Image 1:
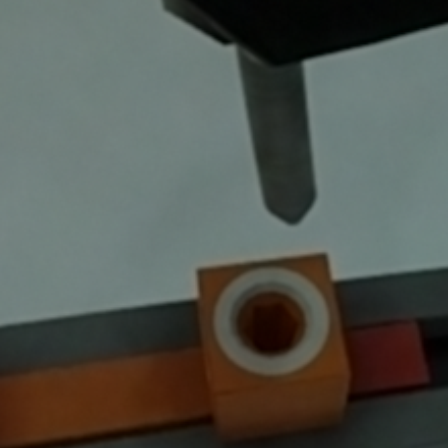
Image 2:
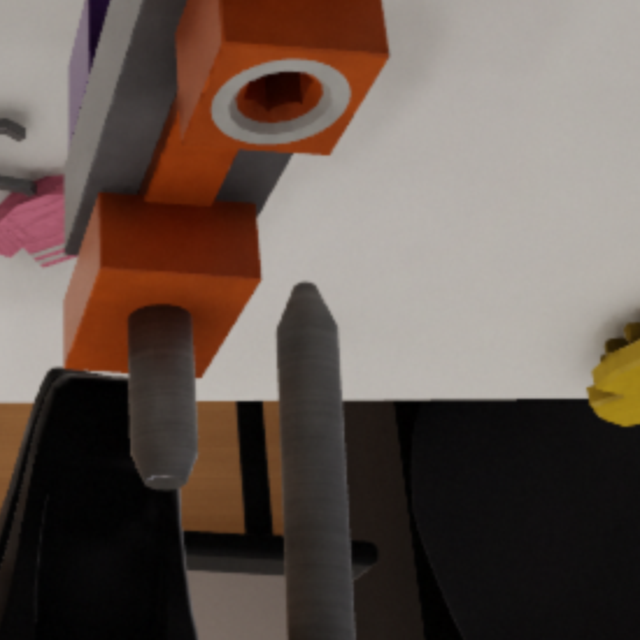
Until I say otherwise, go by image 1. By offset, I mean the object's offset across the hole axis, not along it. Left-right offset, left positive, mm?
-1.9 mm
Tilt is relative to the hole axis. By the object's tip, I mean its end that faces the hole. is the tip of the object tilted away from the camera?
yes
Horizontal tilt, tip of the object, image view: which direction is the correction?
Left
